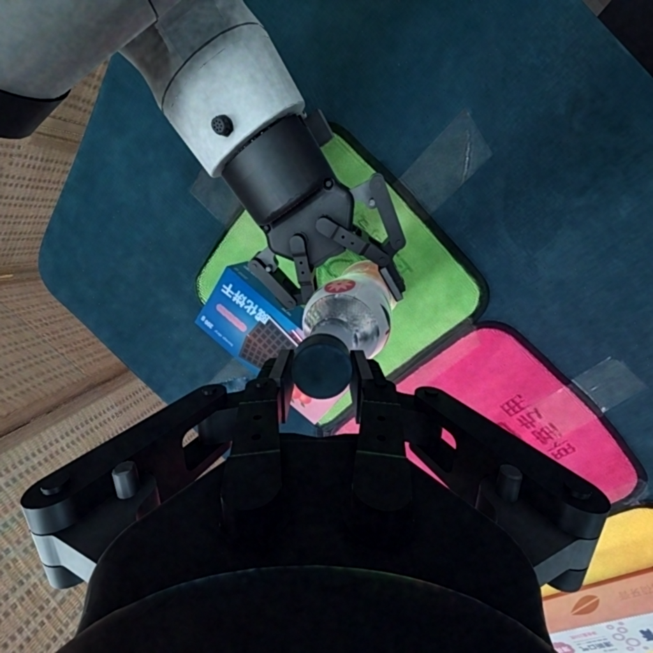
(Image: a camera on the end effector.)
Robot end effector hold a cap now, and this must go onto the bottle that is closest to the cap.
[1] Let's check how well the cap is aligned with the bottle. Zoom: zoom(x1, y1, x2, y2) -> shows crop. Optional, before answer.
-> zoom(270, 290, 370, 390)
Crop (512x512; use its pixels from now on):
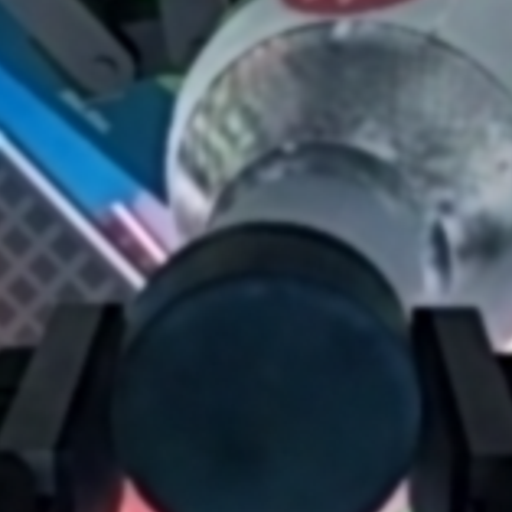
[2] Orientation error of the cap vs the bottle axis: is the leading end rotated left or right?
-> Left
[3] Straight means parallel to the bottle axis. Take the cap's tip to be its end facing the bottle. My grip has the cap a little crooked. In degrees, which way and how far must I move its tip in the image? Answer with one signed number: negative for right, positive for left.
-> -16°
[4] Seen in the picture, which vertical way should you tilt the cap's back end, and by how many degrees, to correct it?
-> Down, 3°
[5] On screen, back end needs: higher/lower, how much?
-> Lower, 3°
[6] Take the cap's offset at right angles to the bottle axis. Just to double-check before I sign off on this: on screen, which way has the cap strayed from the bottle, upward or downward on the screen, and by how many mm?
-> Downward, 1.5 mm
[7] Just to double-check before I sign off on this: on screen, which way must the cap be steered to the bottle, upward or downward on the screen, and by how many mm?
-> Upward, 1.5 mm
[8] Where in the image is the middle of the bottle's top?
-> [281, 328]
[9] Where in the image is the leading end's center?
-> [267, 358]
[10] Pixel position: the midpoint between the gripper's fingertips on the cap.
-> [266, 413]
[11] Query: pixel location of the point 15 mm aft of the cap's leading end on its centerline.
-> [266, 414]
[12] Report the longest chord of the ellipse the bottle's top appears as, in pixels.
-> 241 px
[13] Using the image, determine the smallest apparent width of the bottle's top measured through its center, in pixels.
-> 213 px
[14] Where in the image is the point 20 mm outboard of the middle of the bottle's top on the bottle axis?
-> [227, 405]
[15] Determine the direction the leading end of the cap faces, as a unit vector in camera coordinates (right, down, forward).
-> [0.00, -0.26, 0.97]
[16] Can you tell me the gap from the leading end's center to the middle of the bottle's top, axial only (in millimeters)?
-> 4.9 mm
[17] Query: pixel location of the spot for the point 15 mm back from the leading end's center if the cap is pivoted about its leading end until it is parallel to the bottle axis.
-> [225, 418]
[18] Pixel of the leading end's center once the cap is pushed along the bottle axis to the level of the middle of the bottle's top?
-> [280, 340]
